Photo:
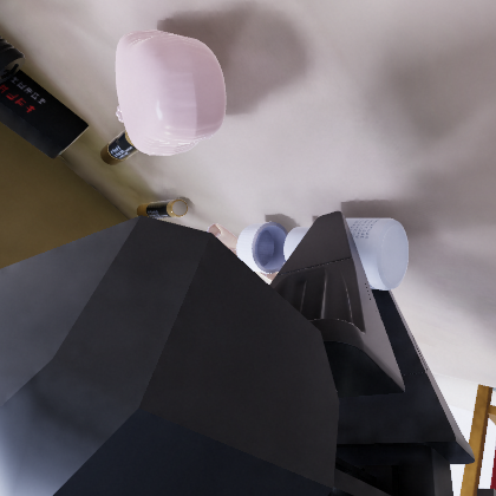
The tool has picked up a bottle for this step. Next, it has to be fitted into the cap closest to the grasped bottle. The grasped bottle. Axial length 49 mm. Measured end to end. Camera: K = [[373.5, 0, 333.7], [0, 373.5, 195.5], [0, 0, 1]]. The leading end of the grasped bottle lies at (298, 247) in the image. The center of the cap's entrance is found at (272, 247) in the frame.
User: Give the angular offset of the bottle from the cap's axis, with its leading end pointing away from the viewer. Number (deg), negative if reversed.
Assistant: -3.6

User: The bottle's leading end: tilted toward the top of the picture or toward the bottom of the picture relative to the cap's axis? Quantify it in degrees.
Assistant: 2.0 degrees up
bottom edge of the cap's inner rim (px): (271, 269)
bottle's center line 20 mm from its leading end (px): (334, 250)
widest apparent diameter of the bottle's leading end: 42 px
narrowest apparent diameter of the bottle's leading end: 28 px
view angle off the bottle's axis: 48.2 degrees
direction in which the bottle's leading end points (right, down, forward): [-0.80, 0.03, 0.59]
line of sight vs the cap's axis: 40.7 degrees
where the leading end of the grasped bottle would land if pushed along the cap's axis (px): (272, 247)
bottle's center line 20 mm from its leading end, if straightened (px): (332, 248)
